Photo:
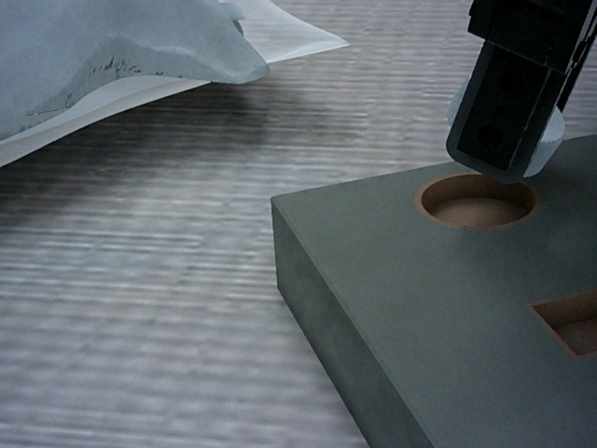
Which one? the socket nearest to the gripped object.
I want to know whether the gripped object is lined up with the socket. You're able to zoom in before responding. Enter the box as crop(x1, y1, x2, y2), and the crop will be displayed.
crop(337, 30, 597, 290)
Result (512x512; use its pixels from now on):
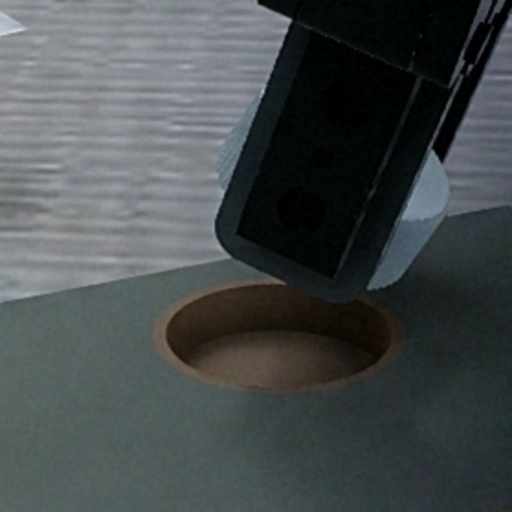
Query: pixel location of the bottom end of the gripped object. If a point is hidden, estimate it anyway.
[311, 210]
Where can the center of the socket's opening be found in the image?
[277, 333]
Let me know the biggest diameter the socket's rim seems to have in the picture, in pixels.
225 px
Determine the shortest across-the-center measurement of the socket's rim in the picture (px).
103 px
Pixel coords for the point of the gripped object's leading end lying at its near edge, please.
[301, 271]
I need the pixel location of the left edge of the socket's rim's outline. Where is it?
[165, 331]
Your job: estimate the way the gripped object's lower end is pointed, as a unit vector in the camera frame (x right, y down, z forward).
[-0.44, 0.66, 0.61]
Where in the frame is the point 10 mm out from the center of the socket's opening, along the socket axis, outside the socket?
[278, 269]
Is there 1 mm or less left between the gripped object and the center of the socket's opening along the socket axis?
no
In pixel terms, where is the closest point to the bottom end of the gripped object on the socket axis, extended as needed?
[279, 227]
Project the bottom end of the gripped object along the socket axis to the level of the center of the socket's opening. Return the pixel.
[309, 315]
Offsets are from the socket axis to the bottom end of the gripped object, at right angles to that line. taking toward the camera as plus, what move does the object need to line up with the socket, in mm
+5.7 mm
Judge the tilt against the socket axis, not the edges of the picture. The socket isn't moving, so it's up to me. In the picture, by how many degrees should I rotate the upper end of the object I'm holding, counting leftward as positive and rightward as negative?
31°
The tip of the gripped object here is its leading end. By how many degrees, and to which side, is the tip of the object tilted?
31° to the left
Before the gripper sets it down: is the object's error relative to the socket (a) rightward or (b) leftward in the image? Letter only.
a
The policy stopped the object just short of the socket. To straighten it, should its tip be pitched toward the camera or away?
Its tip should be pitched toward the camera.
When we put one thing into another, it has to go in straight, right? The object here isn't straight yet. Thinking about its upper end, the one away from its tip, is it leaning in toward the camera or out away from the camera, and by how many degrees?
In toward the camera, 10 degrees.
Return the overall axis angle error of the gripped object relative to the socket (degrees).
32 degrees
